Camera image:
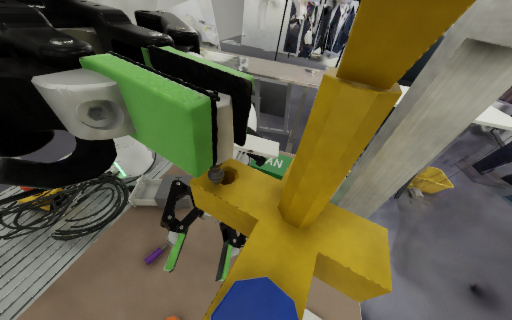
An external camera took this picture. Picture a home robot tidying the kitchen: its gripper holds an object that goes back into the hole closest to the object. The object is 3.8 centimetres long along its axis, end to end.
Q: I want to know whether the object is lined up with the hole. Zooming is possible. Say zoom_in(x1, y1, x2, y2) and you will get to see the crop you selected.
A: zoom_in(170, 140, 270, 240)
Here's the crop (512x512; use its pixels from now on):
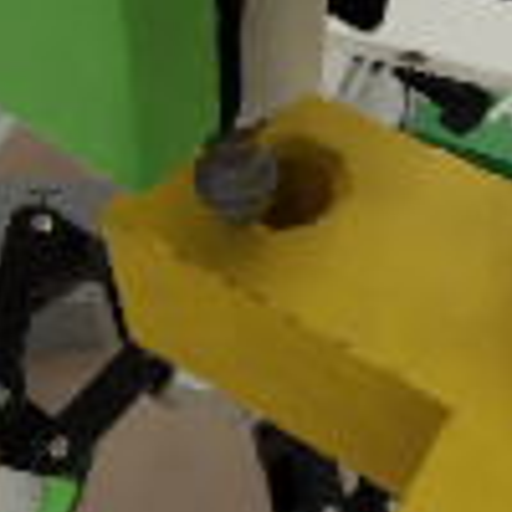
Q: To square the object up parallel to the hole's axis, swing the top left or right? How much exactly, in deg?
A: right, 3 degrees
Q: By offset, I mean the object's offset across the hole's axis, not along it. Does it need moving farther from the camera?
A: Yes.
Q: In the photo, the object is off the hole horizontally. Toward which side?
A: The left side
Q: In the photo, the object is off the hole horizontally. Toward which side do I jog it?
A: The right side
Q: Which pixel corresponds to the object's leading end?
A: (241, 214)
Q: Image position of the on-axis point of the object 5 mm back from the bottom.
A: (235, 174)
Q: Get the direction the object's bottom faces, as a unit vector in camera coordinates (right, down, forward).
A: [-0.05, 0.76, 0.65]
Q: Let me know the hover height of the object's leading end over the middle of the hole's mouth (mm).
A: 1 mm
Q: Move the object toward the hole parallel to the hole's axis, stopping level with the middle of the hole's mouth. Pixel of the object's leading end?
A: (242, 224)
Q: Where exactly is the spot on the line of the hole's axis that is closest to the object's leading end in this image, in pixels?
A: (285, 171)
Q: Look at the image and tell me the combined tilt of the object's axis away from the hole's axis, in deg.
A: 4 degrees
